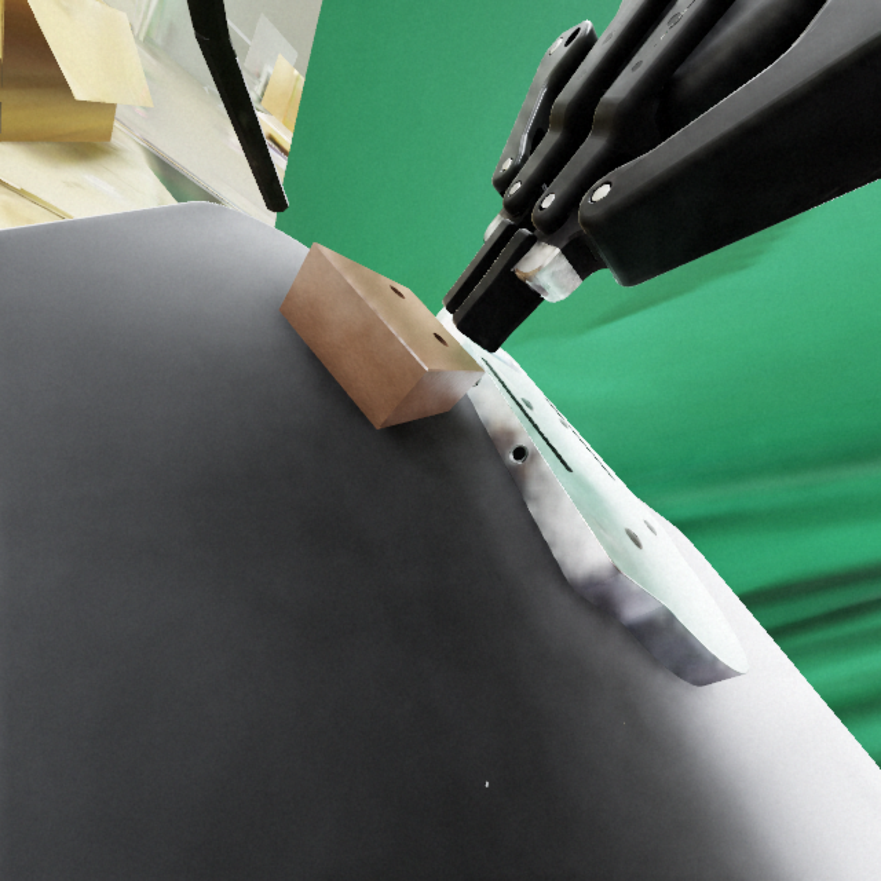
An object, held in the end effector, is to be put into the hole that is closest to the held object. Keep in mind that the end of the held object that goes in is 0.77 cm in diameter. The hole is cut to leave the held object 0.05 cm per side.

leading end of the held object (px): (469, 337)
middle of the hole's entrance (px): (440, 339)
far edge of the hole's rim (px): (442, 338)
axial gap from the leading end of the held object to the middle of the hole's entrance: 9 mm
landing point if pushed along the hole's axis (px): (455, 353)
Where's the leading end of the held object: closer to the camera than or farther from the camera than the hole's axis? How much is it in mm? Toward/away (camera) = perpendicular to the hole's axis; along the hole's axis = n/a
Unclear from this view: somewhere between 9 mm closer and 3 mm farther. I'd look again from closer, or from another side.
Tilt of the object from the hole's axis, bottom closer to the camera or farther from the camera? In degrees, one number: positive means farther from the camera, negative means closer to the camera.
0
